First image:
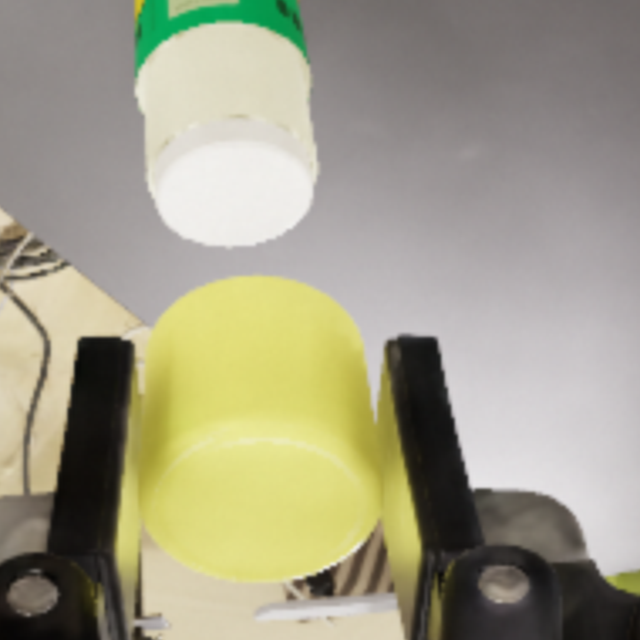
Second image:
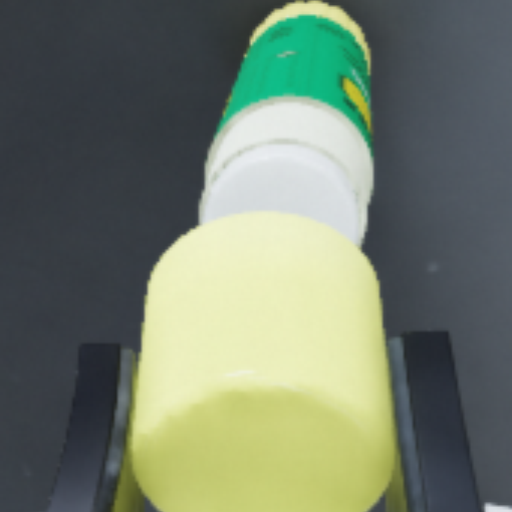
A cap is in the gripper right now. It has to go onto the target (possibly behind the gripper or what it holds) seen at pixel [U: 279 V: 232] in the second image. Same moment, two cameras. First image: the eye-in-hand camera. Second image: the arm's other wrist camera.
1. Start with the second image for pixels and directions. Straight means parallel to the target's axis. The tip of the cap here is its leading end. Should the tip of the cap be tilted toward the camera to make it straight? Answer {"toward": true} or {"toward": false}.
{"toward": false}
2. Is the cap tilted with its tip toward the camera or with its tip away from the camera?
It's tilted 15° with its tip toward the camera.
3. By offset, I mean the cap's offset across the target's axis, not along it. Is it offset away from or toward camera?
Toward
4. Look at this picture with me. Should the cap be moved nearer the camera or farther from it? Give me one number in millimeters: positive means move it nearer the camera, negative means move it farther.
-1.5 mm
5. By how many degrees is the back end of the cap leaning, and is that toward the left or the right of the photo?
6°, toward the right.
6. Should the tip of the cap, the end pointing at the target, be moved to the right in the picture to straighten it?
Yes
